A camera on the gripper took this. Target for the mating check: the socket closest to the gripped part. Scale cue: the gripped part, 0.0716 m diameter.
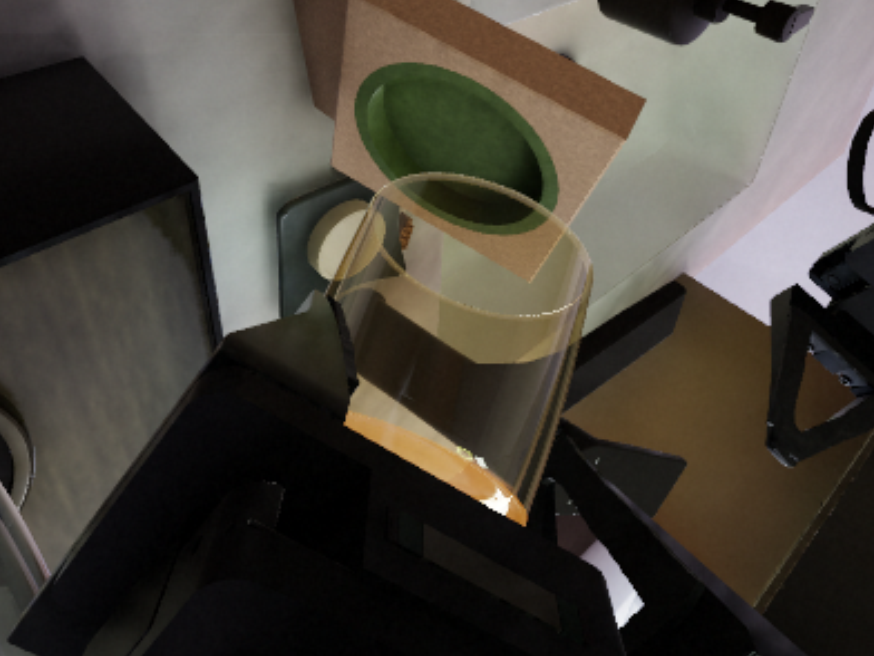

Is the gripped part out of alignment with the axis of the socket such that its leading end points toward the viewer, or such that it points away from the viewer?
Away
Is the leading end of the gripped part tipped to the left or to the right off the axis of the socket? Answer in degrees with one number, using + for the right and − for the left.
-9
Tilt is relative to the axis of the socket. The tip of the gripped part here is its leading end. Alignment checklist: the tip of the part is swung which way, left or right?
left
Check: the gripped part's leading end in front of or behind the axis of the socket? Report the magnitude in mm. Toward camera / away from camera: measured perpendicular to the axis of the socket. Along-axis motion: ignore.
In front, 20 mm
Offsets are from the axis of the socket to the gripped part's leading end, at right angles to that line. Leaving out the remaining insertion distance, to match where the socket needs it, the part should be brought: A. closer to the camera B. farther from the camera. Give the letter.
B
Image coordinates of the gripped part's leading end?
(476, 251)
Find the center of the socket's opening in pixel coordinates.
(450, 155)
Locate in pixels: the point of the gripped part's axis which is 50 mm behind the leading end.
(420, 404)
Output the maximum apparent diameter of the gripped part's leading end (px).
236 px
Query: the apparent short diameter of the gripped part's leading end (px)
127 px
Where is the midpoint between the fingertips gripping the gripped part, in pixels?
(431, 382)
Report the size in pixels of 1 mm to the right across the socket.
2.7
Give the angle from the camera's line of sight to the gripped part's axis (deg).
58°
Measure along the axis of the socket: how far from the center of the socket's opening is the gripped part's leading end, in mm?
39 mm
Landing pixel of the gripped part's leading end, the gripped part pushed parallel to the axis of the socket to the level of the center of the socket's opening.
(528, 165)
